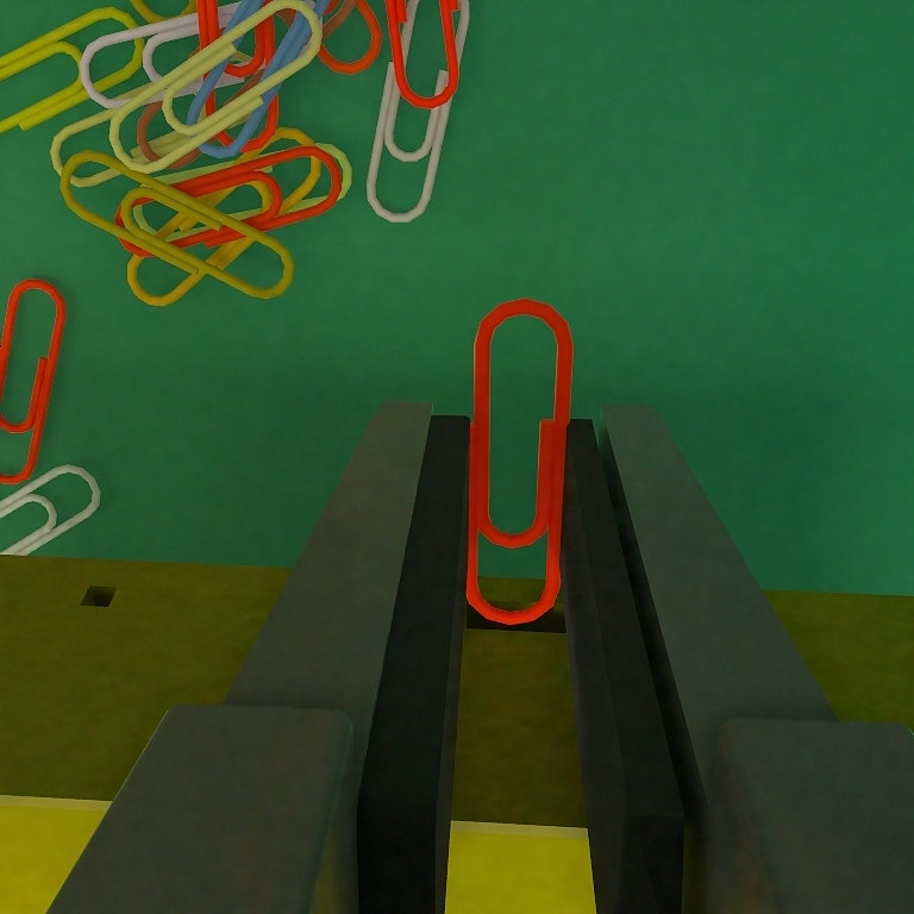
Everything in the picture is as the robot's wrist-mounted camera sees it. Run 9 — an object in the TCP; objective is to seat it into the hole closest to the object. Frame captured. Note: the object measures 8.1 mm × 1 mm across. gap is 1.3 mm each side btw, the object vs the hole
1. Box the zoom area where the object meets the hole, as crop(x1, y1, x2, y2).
crop(220, 300, 720, 800)
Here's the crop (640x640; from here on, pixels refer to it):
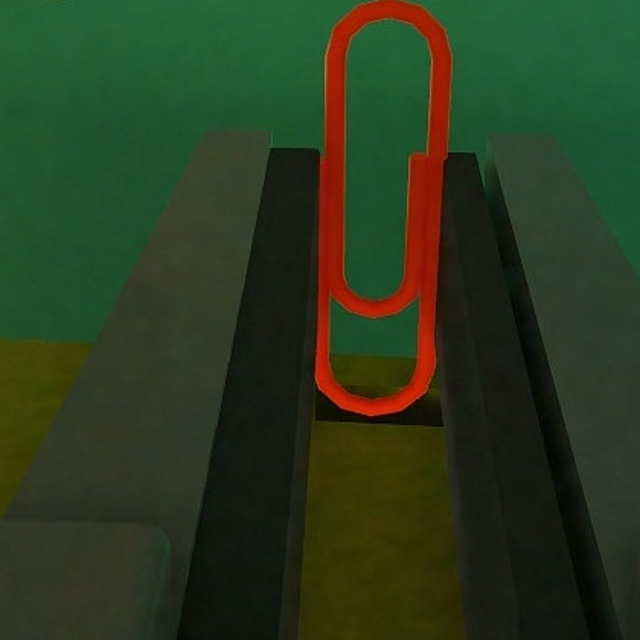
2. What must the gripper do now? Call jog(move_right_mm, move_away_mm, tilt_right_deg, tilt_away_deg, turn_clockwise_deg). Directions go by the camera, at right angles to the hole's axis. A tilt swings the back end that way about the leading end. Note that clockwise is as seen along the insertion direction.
jog(1.0, 4.0, 1, -12, 0)
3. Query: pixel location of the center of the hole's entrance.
(386, 405)
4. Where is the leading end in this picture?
(371, 415)
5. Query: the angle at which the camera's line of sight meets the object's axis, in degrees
57
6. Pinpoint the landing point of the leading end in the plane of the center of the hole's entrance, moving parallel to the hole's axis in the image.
(370, 446)
